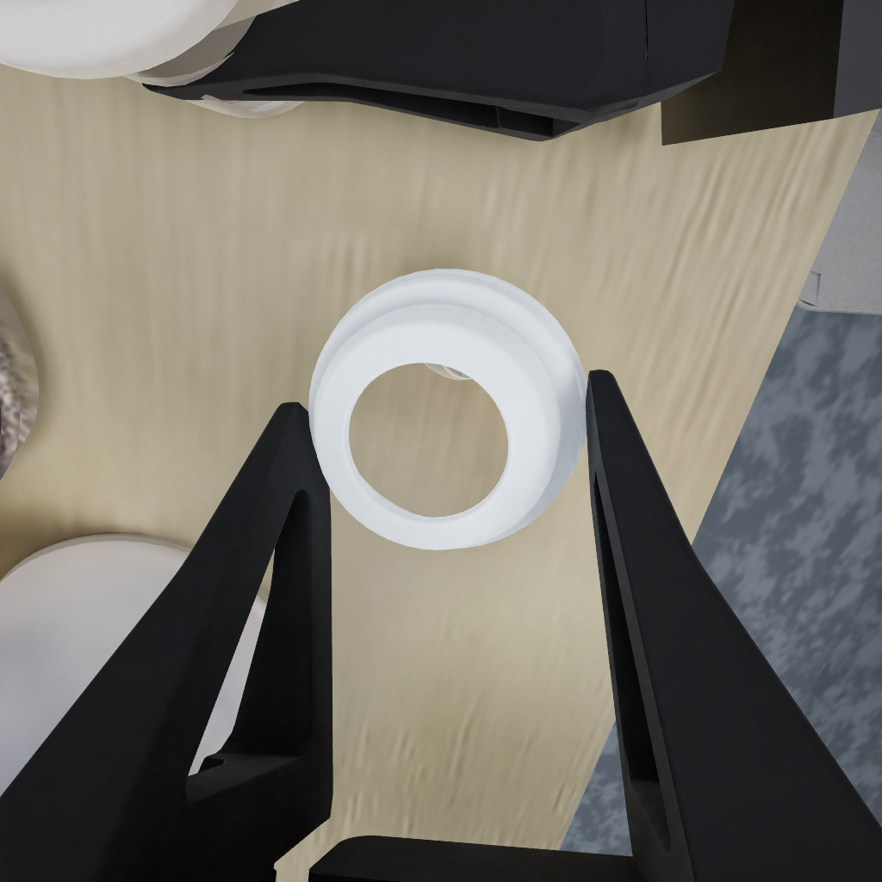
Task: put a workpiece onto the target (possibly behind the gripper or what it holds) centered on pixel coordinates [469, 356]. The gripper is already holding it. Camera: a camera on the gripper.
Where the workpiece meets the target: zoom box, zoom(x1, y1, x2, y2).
zoom(160, 190, 620, 650)
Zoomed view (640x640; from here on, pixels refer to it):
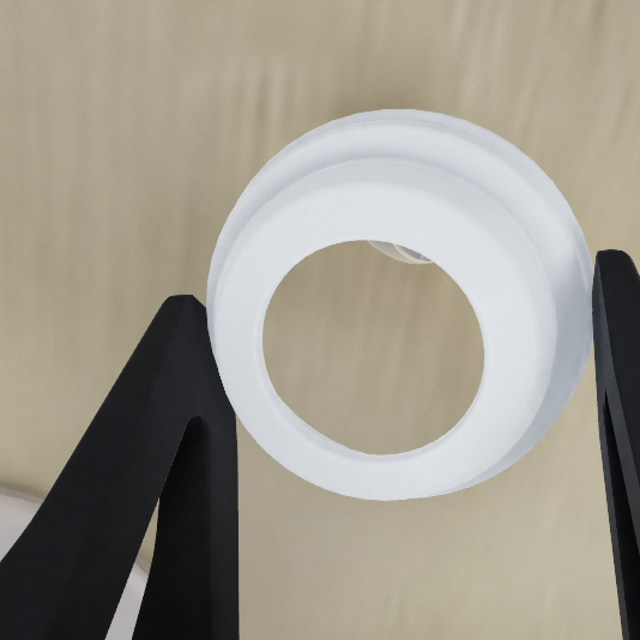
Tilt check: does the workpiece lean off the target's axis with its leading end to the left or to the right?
right
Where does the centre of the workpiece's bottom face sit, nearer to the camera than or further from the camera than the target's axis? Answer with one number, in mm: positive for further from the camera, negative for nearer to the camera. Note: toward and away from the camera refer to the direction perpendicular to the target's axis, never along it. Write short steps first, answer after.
Leading end at [401, 305], target at [429, 231]
Gap along the axis ≈ 11.3 mm
Pushed straight on, it lands at [398, 278]
Its miss has a component of 39.9 px further from the camera
Scale that way ≈ 6.43 px/mm
Offset = 39.9 / 6.43 = 6.2 mm
Answer: 6.2
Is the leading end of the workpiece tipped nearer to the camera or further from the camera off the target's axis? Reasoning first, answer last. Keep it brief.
Leading end at [401, 305]
20 mm back along its center line: [374, 346]
If it were straight, that would be at [409, 369]
The difference has a component of 27.1 px nearer to the camera
At about 8.01 px/mm, that's 27.1 / 8.01 = 3.4 mm
Its tail end leans asin(3.4 / 20) = 10° that way, so its leading end points further from the camera
Answer: further
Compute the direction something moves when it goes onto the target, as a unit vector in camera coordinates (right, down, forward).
[-0.03, -0.41, 0.91]
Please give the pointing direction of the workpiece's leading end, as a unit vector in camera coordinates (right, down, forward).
[0.16, -0.28, 0.95]
